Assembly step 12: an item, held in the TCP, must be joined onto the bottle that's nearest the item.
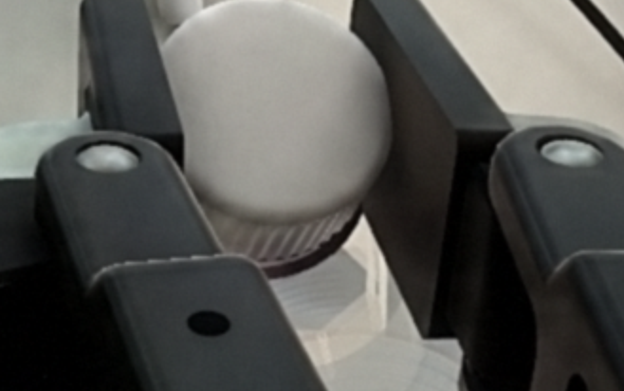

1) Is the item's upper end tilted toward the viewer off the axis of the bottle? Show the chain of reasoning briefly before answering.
Lower end at (244, 165)
10 mm back along its center line: (260, 128)
If it were straight, that would be at (231, 120)
The difference has a component of 12.8 px toward the viewer
At about 8.25 px/mm, that's 12.8 / 8.25 = 1.6 mm
Its upper end leans asin(1.6 / 10) = 9° that way, so its lower end points away from the viewer
Answer: Yes
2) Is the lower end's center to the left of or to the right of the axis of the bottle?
Left
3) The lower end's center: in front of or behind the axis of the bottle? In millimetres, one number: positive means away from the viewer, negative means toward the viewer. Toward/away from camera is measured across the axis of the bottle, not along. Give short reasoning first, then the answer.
Lower end at (244, 165), bottle at (293, 261)
Gap along the axis ≈ 18.1 mm
Pushed straight on, it lands at (265, 236)
Its miss has a component of 31.3 px away from the viewer
Scale that way ≈ 7.63 px/mm
Offset = 31.3 / 7.63 = 4.1 mm
Answer: 4.1
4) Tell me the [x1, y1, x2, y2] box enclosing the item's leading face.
[120, 54, 367, 284]
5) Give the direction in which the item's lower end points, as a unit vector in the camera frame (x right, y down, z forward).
[-0.08, 0.44, 0.90]
